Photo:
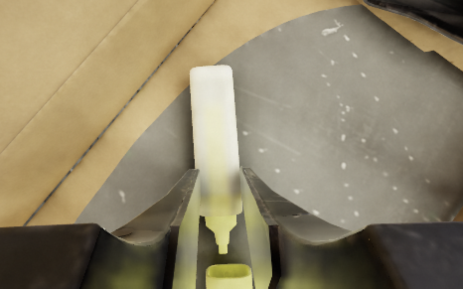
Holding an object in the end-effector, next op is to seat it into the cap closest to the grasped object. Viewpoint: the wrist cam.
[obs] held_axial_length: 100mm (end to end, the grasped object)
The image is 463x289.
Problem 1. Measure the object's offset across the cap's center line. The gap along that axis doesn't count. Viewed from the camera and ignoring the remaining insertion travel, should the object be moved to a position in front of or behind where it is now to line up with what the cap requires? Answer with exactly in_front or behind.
in_front
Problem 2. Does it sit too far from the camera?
Yes.
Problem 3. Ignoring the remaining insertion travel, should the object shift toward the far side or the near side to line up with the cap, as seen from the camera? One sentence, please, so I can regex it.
It should shift toward the near side.
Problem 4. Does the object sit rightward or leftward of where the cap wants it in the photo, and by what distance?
Leftward, 2 mm
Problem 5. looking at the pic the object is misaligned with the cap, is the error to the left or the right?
to the left
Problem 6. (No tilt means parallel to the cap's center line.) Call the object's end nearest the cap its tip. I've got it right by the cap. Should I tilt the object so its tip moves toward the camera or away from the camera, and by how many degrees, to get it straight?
Tip toward the camera, 9°
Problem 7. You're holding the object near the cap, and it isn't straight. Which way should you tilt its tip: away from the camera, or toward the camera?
toward
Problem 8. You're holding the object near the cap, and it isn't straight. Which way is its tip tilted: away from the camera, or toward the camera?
away
